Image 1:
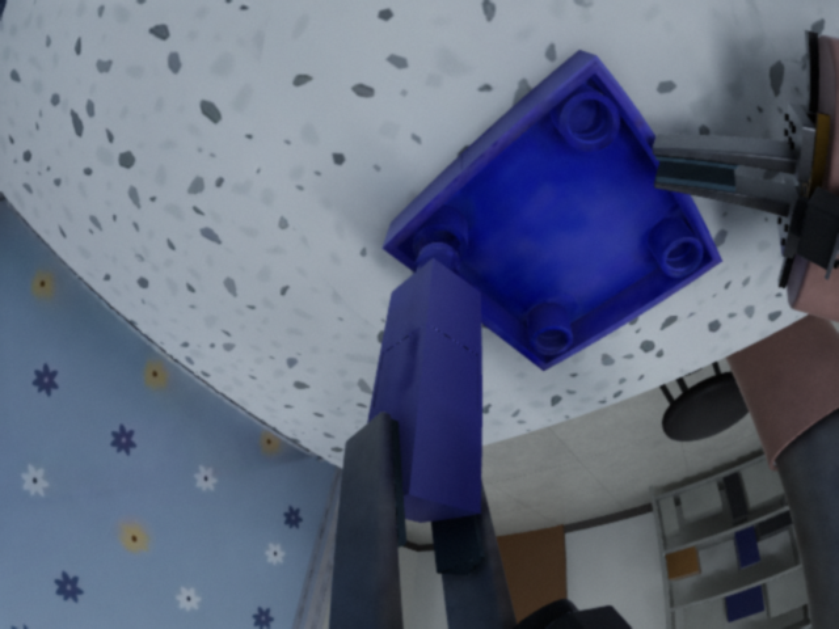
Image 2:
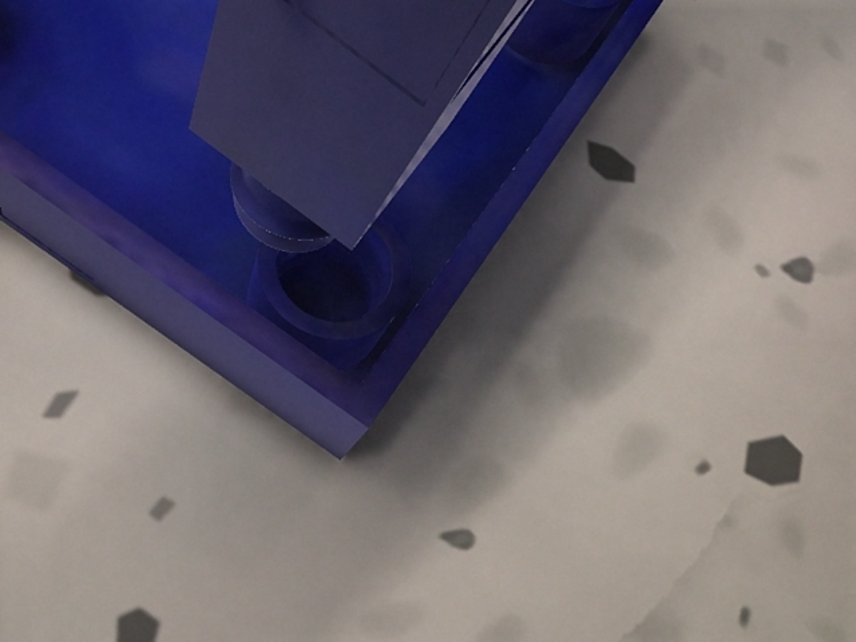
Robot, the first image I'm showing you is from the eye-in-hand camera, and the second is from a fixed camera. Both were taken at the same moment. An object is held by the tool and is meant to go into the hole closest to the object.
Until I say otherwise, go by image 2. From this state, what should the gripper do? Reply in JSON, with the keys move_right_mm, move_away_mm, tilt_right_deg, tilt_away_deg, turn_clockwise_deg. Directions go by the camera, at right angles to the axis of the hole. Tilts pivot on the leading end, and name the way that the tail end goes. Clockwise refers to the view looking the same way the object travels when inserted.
{"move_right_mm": 12.4, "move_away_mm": 5.2, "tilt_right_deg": -4, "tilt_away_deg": -3, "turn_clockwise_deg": 0}
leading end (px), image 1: (438, 257)
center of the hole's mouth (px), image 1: (440, 247)
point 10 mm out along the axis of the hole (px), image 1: (439, 257)
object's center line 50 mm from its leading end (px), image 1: (432, 332)
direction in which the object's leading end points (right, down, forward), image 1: [0.09, -0.74, 0.66]
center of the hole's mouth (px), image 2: (335, 266)
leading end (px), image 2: (290, 202)
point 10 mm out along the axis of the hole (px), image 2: (344, 246)
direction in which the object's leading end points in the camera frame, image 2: [-0.34, 0.35, 0.87]
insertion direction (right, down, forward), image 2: [-0.27, 0.33, 0.90]
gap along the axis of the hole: 29 mm
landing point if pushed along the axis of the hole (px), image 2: (271, 265)
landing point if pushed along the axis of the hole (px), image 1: (441, 228)
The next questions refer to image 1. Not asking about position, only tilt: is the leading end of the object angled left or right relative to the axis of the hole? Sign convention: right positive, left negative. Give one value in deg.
-1
